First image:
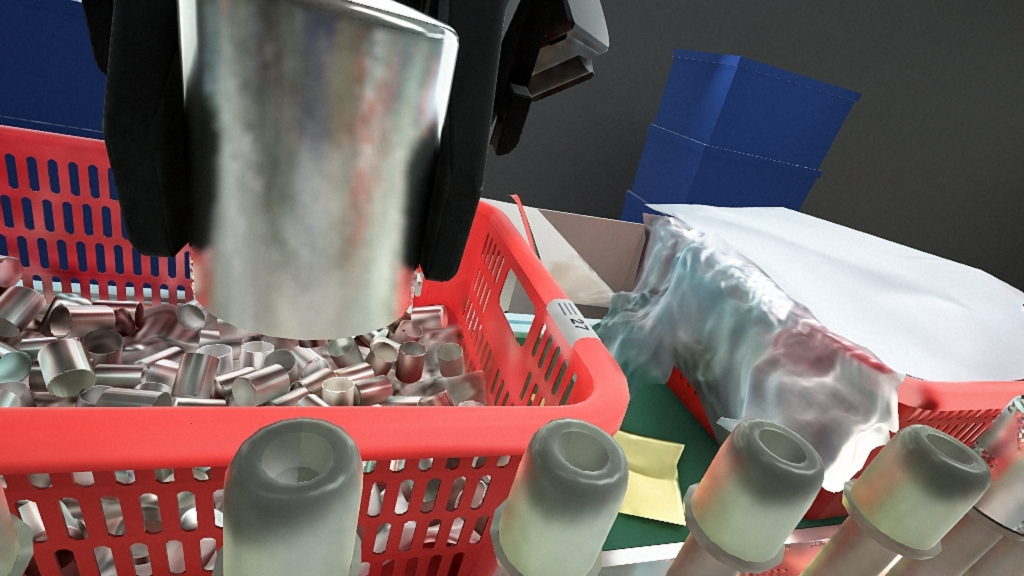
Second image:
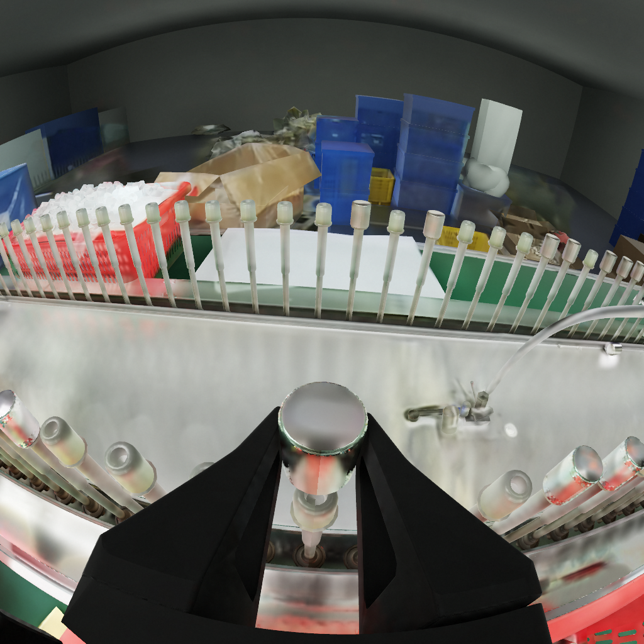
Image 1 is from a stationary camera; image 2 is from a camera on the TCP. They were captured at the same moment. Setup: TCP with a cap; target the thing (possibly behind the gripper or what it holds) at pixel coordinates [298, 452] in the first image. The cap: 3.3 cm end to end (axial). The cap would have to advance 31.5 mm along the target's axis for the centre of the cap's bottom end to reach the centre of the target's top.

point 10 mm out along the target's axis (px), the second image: [316, 487]
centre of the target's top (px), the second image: [316, 494]
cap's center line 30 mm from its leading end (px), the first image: [331, 18]
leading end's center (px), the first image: [311, 281]
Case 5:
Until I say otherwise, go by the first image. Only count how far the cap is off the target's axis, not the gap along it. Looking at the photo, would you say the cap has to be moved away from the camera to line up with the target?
Yes
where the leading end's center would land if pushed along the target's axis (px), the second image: [315, 489]
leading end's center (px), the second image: [318, 462]
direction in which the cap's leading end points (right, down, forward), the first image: [-0.24, 0.86, 0.44]
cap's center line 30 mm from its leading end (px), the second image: [323, 418]
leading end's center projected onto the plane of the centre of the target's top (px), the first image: [299, 463]
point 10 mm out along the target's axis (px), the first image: [302, 402]
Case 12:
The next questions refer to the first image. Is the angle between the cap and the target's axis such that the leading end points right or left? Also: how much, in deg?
0°
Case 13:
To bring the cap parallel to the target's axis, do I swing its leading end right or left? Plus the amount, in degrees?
0°
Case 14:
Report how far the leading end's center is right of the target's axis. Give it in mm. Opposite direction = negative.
+0.2
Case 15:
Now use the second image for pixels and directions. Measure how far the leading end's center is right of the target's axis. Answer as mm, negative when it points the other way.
-0.3
